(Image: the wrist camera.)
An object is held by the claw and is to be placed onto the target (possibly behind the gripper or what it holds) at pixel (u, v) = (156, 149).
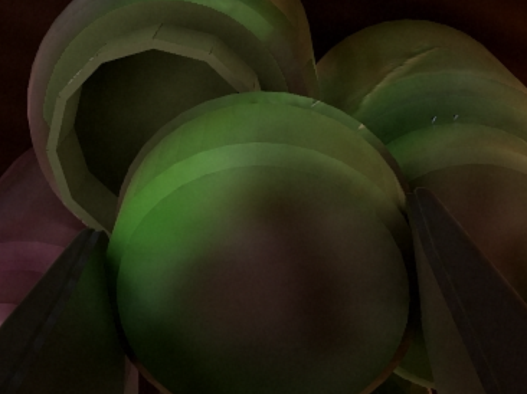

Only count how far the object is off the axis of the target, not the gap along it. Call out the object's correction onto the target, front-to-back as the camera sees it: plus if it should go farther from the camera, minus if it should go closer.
-3.8 mm
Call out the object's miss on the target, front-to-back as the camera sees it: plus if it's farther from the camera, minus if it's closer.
+3.8 mm
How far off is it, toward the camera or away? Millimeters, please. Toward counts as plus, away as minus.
-3.8 mm
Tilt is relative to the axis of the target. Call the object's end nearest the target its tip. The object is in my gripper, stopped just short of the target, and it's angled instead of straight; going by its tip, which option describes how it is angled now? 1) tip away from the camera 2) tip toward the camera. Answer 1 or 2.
2
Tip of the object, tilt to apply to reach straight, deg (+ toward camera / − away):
-6°
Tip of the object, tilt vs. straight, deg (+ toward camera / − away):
6°
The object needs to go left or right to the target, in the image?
Left
